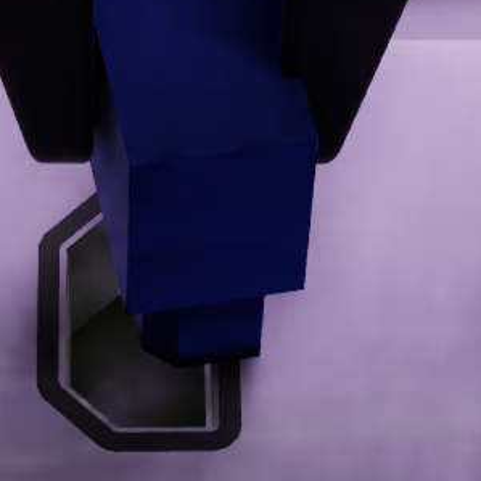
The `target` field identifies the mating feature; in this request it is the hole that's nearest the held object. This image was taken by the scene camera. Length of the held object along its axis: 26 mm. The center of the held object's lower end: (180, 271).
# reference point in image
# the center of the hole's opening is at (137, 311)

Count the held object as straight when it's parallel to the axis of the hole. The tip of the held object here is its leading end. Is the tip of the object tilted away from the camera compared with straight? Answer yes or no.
no

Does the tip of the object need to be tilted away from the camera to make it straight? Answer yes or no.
yes

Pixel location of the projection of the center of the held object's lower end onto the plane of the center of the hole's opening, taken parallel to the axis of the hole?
(180, 276)

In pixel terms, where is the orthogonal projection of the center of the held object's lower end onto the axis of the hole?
(137, 306)

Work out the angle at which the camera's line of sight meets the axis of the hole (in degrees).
34°

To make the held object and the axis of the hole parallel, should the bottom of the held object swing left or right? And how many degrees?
right, 1°

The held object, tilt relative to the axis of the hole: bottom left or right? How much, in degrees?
left, 1°

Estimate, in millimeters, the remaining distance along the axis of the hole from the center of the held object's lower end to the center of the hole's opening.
0.7 mm

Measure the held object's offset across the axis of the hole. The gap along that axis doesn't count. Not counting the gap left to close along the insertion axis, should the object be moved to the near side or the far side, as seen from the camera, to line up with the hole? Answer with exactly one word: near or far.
near

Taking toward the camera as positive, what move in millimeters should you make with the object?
3.0 mm

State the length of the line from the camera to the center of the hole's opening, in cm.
22.4 cm

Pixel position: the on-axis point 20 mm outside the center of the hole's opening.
(137, 143)

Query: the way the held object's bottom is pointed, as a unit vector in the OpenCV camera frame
[-0.03, 0.62, 0.78]
